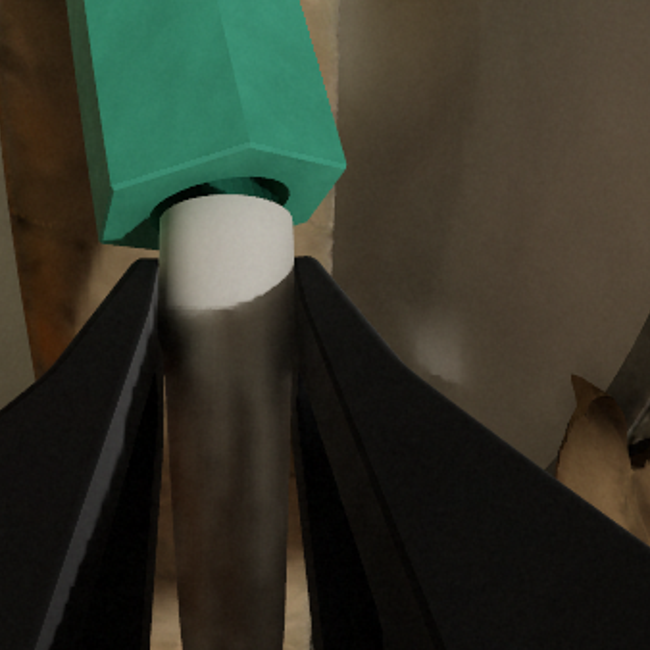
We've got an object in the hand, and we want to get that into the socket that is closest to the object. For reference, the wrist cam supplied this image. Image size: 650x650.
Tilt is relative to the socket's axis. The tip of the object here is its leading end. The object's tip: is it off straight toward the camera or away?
Away, by 4°.

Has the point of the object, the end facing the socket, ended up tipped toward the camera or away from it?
Away from it

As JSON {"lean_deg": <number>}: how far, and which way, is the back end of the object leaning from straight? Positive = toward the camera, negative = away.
{"lean_deg": 4}

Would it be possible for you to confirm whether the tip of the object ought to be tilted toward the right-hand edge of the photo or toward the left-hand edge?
It ought to be tilted toward the left-hand edge.

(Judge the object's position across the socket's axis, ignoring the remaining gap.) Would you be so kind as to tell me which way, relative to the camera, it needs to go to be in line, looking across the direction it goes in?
Away from the camera
